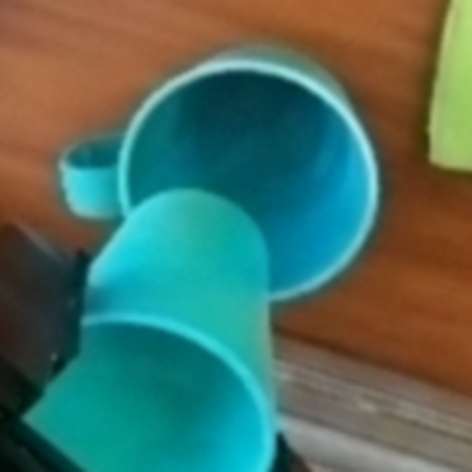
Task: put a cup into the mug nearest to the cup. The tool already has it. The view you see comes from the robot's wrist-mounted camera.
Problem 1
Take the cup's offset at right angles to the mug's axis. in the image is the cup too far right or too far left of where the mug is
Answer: too far left
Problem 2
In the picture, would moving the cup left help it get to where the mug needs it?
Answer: No
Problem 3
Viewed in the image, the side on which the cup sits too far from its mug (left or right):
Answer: Left
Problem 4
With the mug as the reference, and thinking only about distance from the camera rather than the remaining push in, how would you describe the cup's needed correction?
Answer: Closer to the camera
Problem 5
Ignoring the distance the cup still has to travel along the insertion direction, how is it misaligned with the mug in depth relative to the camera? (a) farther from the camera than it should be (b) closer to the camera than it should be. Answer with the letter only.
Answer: a
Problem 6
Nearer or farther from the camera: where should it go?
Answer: nearer
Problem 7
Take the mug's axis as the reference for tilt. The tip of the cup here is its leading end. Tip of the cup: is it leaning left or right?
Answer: Left.
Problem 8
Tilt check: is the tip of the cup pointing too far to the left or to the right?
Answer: left
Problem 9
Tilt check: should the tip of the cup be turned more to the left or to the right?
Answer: right
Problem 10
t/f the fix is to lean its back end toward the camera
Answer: true
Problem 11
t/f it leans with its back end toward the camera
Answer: false
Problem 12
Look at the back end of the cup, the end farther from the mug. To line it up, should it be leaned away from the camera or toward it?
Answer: Toward it
